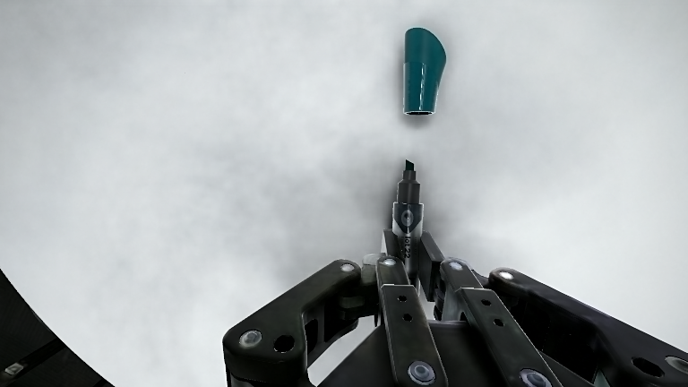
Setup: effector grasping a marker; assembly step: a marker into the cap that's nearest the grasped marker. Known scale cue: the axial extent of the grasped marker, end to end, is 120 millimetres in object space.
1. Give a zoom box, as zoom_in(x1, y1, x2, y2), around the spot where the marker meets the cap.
zoom_in(340, 90, 490, 240)
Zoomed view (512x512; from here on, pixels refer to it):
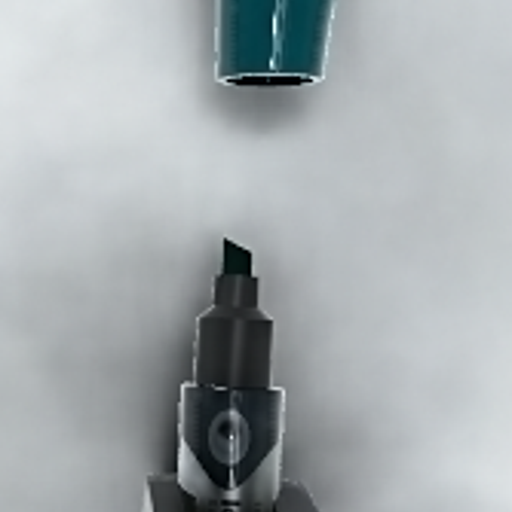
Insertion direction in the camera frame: [0.02, -0.99, -0.16]
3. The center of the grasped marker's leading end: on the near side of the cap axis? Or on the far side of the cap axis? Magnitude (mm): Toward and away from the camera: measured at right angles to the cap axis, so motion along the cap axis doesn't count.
Hard to tell from this view: somewhere between 7.0 mm to the near side and 10.0 mm to the far side. I'd look again from closer, or from another side.
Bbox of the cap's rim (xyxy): [224, 75, 314, 85]
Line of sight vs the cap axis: 83 deg
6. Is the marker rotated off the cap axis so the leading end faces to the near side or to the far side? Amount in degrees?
8 deg to the far side
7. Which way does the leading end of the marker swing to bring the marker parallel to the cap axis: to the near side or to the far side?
Near side
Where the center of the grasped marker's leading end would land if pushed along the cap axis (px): (242, 82)
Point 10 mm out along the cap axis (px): (265, 145)
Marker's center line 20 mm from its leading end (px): (228, 360)
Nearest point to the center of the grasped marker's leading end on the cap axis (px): (259, 240)
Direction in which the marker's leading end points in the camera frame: [0.04, -1.00, -0.02]
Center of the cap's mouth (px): (269, 80)
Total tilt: 8 deg
